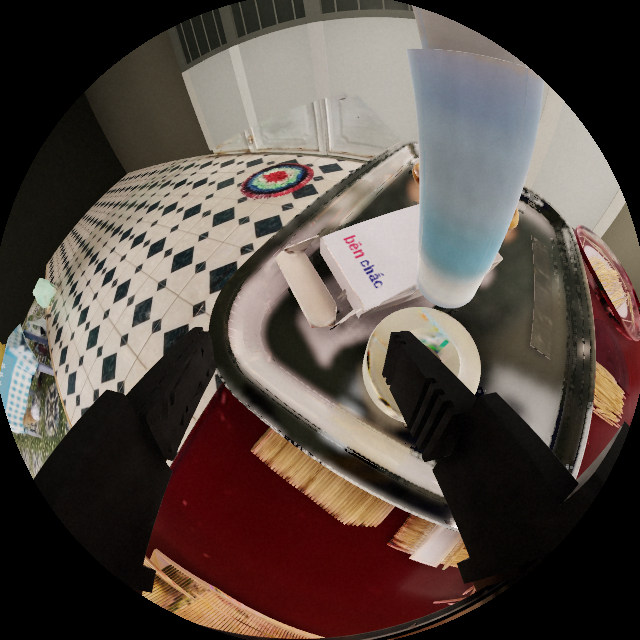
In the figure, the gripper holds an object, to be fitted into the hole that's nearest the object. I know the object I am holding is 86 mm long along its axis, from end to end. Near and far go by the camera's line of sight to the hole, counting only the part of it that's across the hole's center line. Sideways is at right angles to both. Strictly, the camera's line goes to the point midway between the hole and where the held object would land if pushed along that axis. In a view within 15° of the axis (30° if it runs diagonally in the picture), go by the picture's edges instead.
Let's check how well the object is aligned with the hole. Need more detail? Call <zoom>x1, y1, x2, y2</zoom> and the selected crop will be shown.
<zoom>270, 120, 640, 490</zoom>
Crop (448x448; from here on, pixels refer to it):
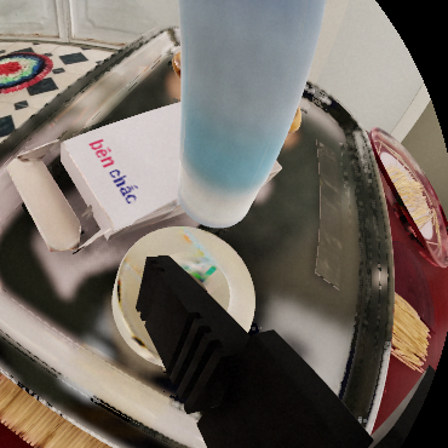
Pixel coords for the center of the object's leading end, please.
(214, 192)
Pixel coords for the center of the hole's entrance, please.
(191, 290)
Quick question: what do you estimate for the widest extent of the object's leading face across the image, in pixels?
75 px
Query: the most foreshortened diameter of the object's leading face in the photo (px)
63 px
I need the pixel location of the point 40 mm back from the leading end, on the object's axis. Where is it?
(244, 58)
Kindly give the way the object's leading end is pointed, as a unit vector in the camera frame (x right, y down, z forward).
[0.30, 0.40, 0.87]
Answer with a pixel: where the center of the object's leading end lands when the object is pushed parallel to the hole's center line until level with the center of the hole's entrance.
(187, 237)
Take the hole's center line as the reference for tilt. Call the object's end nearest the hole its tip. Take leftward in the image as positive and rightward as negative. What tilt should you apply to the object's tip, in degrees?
6°
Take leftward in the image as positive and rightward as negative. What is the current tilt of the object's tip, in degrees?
-6°
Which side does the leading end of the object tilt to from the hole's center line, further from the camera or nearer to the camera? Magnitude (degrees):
further, 11°
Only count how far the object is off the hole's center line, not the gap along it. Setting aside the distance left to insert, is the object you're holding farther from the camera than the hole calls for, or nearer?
Farther
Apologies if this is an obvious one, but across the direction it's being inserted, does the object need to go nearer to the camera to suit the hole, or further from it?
nearer
